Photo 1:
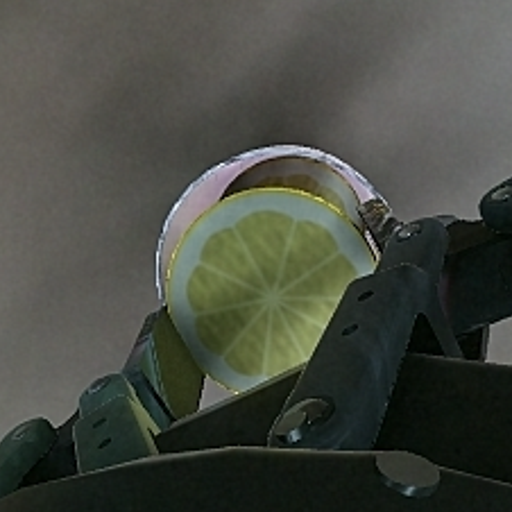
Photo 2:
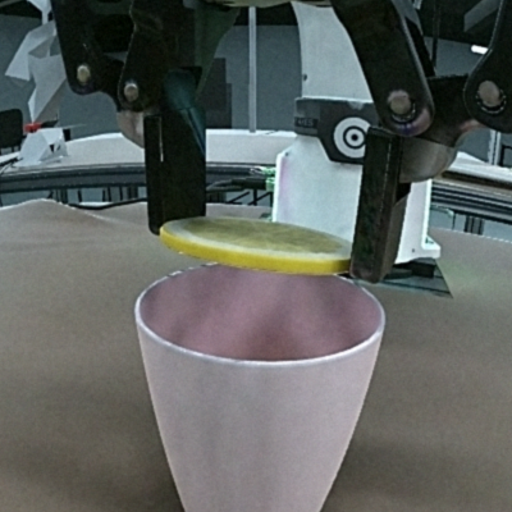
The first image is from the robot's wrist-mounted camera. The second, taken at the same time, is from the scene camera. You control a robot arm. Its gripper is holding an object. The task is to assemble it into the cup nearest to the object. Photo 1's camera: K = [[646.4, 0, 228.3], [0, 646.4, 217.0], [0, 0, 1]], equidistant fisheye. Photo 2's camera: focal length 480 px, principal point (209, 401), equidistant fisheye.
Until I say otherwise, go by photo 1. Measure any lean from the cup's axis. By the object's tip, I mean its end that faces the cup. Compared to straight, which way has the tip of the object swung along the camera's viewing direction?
Away from the camera

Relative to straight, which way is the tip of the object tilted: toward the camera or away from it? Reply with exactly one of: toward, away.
away

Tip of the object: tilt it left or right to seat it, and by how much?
Left by 2.9°

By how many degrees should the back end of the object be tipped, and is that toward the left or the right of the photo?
2.9°, toward the right.

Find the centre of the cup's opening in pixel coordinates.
(280, 277)

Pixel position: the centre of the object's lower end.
(273, 295)

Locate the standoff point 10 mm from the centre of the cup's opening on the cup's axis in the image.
(278, 288)

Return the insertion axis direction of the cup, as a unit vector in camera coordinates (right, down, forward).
[0.14, -0.22, 0.97]

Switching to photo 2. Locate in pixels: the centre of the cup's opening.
(260, 300)

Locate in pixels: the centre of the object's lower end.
(261, 246)

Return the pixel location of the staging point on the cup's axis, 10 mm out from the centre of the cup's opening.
(261, 268)

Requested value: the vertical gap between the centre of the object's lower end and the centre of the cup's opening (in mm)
16.5

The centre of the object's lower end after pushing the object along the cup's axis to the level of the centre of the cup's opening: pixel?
(259, 299)

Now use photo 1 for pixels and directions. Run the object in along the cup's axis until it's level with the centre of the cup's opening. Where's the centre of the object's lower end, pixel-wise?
(278, 276)
